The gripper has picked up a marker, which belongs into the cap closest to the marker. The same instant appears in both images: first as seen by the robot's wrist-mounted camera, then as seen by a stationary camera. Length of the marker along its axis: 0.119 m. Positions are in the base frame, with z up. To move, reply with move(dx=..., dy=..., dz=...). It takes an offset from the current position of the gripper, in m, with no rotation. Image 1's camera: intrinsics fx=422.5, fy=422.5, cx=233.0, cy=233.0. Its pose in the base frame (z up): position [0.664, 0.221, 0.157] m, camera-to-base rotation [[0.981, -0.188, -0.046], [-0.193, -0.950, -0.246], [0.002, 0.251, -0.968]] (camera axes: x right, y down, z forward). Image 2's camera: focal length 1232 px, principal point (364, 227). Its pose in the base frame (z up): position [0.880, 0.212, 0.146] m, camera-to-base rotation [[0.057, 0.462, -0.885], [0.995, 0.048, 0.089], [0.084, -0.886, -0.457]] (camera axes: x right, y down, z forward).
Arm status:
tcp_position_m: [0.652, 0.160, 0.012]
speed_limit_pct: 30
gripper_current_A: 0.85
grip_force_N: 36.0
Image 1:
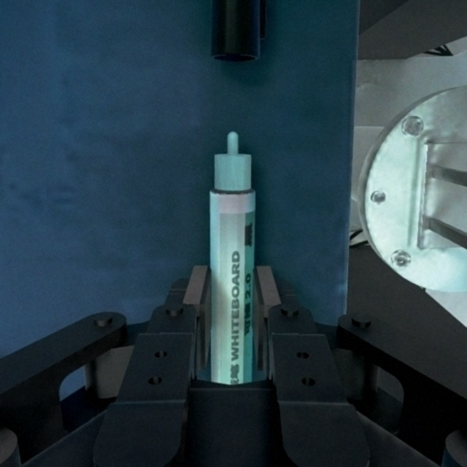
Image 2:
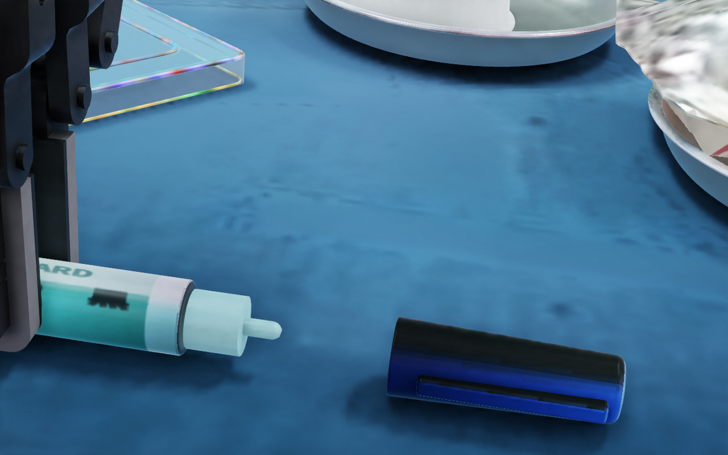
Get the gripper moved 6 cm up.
move(dx=0.000, dy=0.000, dz=0.060)
